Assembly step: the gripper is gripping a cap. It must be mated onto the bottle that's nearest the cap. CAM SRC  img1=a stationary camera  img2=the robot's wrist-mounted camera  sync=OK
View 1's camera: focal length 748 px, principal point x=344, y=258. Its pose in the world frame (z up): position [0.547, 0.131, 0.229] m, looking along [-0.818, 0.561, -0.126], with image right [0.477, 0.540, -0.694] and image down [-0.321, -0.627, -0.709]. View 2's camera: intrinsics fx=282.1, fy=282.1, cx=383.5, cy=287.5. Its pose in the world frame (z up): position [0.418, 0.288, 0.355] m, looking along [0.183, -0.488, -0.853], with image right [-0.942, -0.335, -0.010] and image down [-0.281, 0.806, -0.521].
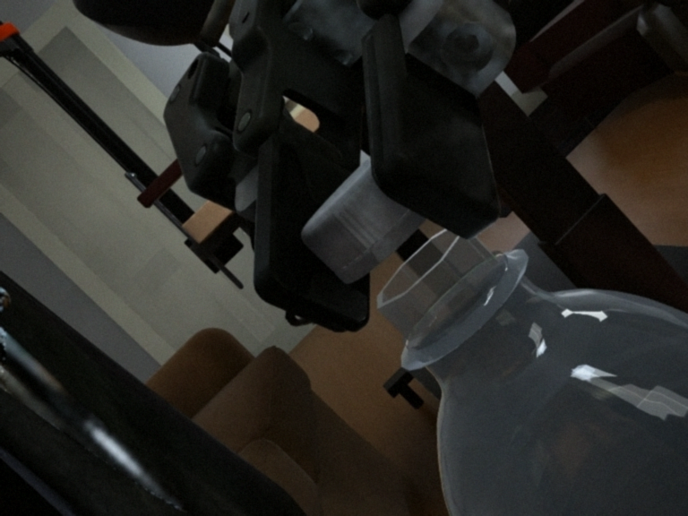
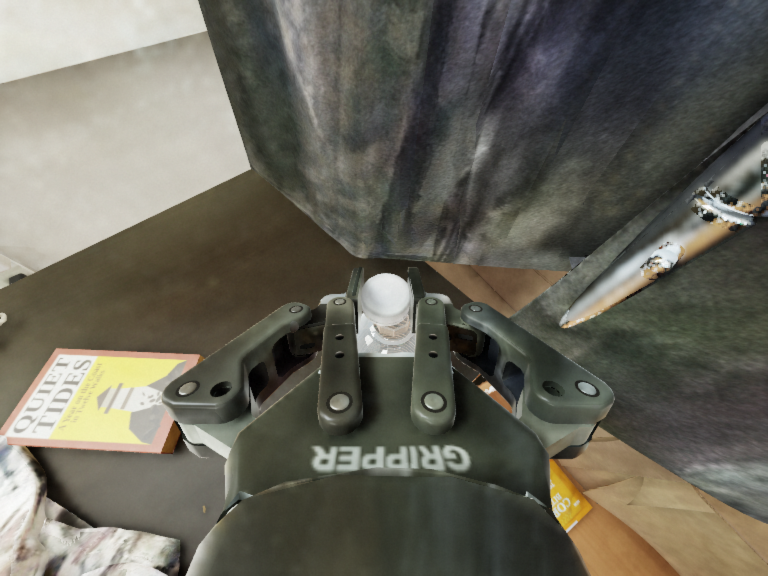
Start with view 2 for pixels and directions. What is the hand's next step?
Move the cap 4.1 mm right and 2.3 mm towards the camera. Then guide it straight on.
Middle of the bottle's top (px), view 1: x=419, y=263
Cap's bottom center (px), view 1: x=401, y=226
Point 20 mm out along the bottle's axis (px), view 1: x=344, y=185
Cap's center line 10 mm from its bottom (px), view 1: x=361, y=186
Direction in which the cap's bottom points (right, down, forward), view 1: [0.71, 0.69, 0.12]
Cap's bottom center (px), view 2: x=385, y=304
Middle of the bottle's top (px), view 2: x=392, y=313
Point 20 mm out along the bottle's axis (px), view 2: x=393, y=297
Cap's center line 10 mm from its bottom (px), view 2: x=386, y=295
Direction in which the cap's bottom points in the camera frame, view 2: [-0.01, 0.53, 0.85]
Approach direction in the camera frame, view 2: [0.01, 0.52, 0.85]
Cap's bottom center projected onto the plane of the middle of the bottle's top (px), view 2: x=386, y=310
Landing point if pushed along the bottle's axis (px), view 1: x=431, y=258
